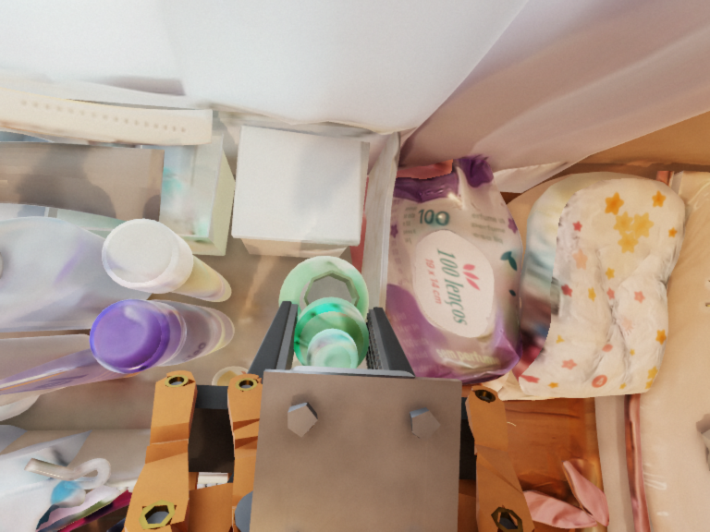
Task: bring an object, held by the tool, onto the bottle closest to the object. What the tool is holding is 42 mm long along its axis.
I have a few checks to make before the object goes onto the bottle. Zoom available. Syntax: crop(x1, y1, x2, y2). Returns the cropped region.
crop(220, 230, 420, 430)
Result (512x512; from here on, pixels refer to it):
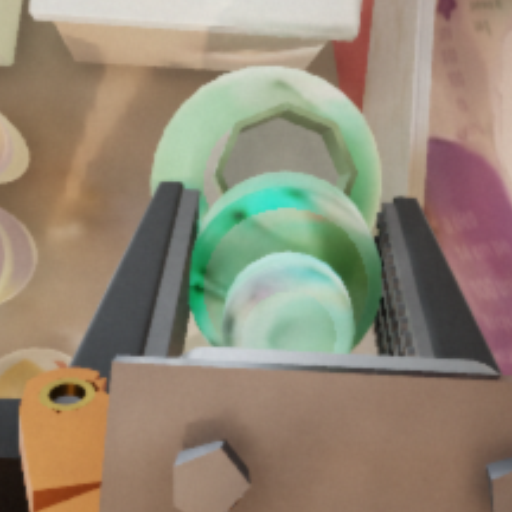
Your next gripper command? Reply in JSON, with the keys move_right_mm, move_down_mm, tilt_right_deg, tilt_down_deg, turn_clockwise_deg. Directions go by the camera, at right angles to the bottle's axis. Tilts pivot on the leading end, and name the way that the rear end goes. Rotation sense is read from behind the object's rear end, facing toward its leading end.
{"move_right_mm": 1.4, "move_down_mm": -16.6, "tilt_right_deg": 5, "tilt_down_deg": -14, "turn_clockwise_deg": 0}
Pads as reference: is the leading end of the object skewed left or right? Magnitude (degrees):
Right, 0.1 deg
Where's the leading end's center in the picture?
(284, 259)
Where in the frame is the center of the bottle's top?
(287, 172)
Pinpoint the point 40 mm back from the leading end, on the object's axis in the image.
(288, 332)
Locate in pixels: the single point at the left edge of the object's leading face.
(193, 257)
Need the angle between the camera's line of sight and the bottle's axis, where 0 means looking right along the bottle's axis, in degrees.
7.4 deg
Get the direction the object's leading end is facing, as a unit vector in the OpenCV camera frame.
[-0.08, -0.10, 0.99]
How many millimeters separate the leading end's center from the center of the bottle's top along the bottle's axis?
Unclear from nearly end-on: roughly 0 to 19 mm. A side view would help.
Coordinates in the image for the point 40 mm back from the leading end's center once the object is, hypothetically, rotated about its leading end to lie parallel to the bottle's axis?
(314, 266)
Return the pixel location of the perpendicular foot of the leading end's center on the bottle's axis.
(291, 170)
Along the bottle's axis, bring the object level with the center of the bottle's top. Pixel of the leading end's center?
(280, 258)
